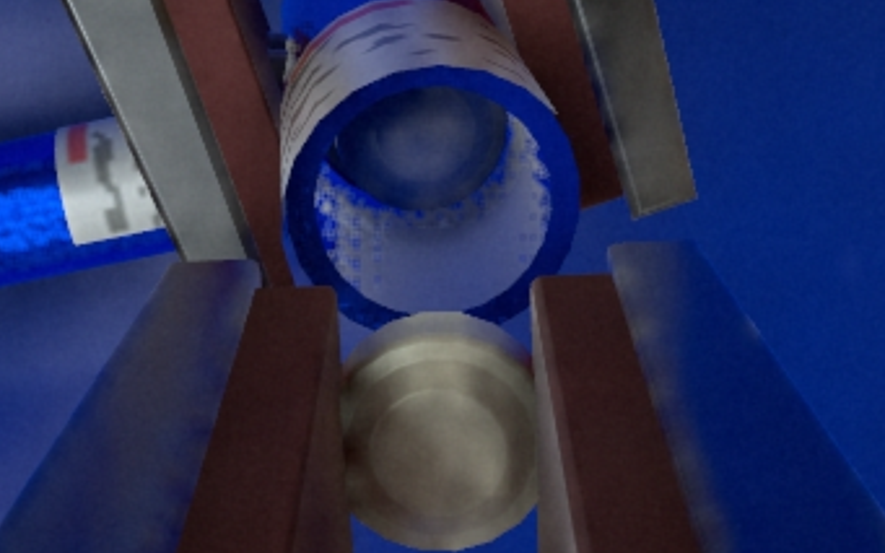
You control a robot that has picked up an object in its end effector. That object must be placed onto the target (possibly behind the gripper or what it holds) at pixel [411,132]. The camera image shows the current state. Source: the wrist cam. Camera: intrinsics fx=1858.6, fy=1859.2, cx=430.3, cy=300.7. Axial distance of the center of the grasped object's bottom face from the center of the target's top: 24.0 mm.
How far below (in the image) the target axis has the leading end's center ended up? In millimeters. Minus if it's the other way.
6.0

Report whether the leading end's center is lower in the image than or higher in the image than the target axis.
Lower

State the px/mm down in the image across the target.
19.4

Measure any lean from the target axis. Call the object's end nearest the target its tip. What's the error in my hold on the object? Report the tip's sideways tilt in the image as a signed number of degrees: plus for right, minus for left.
4°

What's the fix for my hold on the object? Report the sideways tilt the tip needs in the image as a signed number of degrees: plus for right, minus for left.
-4°

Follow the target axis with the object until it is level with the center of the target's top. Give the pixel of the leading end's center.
(411, 246)

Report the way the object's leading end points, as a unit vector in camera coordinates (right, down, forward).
[0.01, -0.31, 0.95]

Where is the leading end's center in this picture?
(440, 416)
